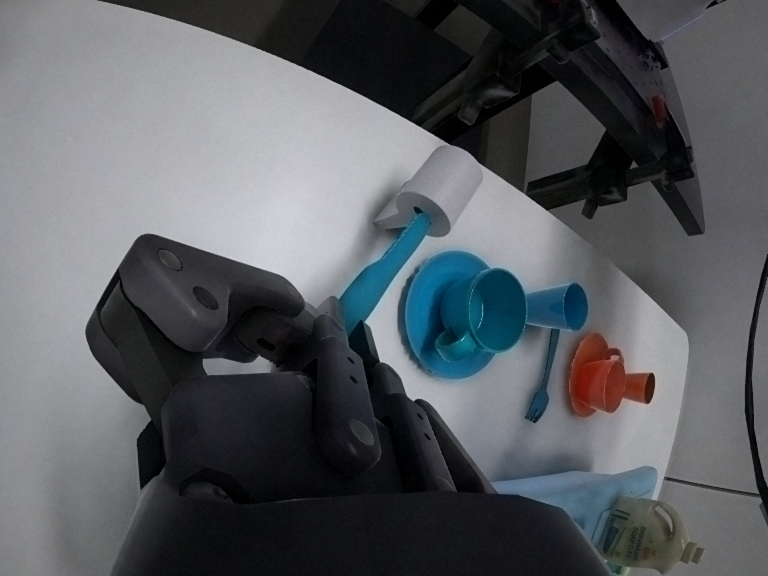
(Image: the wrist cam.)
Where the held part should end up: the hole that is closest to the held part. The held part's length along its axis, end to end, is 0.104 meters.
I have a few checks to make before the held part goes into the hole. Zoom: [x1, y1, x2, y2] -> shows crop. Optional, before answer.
[370, 160, 490, 280]
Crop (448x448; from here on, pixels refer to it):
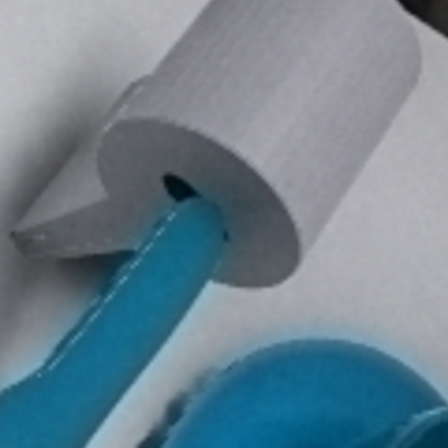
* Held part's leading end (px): (215, 208)
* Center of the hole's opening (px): (195, 207)
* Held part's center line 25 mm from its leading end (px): (136, 311)
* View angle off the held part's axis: 46°
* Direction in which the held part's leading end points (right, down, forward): [0.51, -0.69, 0.50]
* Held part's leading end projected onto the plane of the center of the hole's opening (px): (221, 199)
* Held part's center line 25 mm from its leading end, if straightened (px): (129, 328)

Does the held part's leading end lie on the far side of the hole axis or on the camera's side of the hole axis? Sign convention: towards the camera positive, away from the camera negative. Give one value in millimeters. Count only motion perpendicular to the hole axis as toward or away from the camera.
6

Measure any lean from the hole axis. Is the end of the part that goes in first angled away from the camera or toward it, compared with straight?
away

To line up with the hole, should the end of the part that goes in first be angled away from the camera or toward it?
toward
